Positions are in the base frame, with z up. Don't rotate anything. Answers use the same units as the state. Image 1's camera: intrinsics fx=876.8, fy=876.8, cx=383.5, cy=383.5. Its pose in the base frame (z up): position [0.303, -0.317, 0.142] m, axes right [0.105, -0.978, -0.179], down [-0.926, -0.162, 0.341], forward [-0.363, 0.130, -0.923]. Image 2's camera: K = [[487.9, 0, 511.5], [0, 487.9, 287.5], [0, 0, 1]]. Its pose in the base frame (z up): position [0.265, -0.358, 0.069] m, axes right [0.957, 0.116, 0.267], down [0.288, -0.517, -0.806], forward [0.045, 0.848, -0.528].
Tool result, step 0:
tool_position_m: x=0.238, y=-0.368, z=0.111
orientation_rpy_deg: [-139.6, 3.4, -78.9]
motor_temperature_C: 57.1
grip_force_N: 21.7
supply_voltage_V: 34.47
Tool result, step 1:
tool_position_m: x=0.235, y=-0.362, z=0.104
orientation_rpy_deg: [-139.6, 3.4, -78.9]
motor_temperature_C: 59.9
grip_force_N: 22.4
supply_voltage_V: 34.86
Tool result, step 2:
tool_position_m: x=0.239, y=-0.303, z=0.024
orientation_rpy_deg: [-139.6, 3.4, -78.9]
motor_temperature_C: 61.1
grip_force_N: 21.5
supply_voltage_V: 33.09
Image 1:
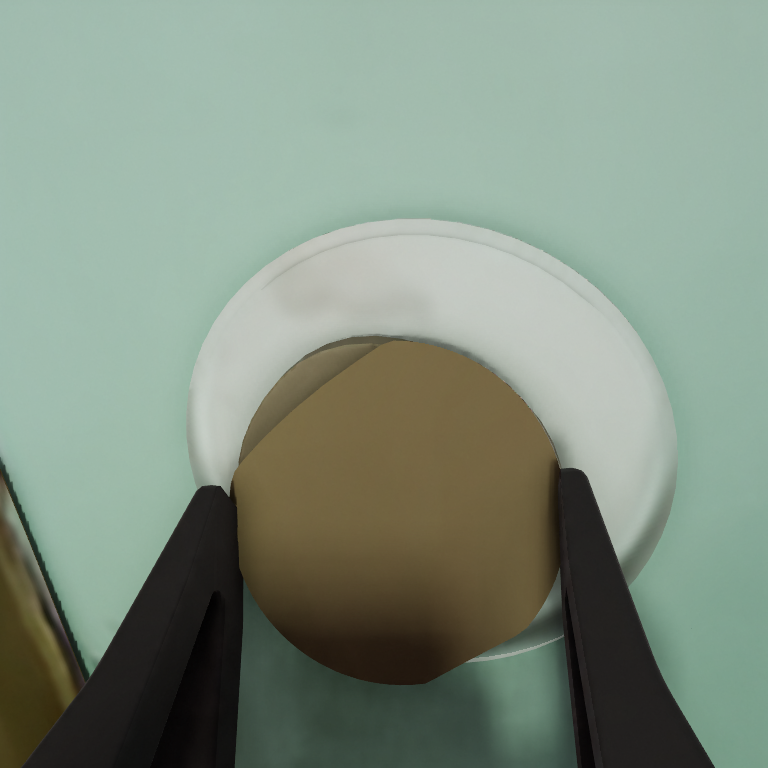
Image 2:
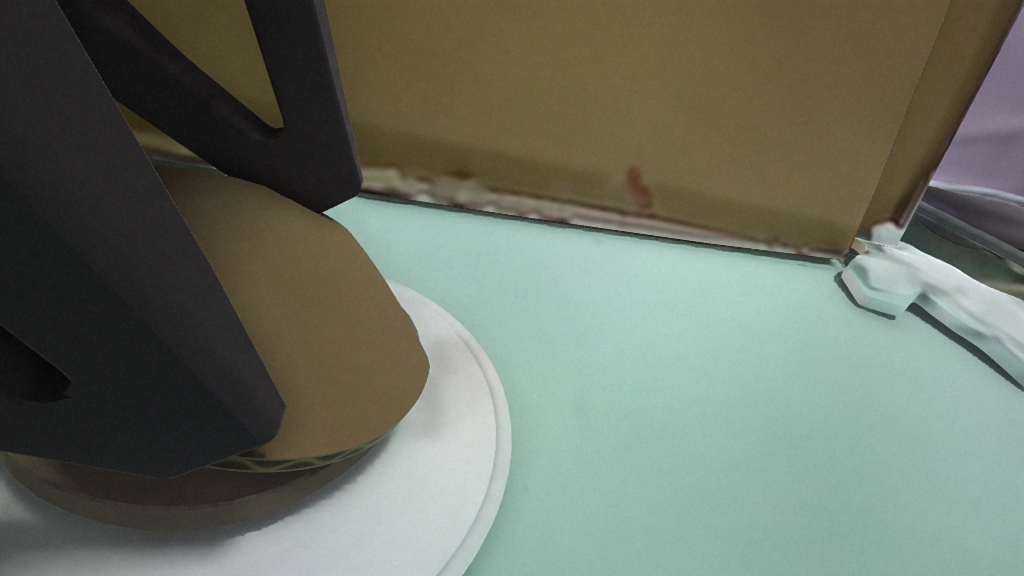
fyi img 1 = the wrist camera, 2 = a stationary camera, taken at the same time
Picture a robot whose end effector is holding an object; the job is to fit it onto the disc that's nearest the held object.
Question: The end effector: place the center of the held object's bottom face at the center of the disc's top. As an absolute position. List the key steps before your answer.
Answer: Now at x=0.239, y=-0.303, z=0.024
Move by x=-0.003, y=0.001, z=-0.010
x: 0.239 - 0.003 = 0.236
y: -0.303 + 0.001 = -0.302
z: 0.024 - 0.010 = 0.014
Final answer: x=0.236, y=-0.302, z=0.014
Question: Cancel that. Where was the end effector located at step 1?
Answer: x=0.235, y=-0.362, z=0.104
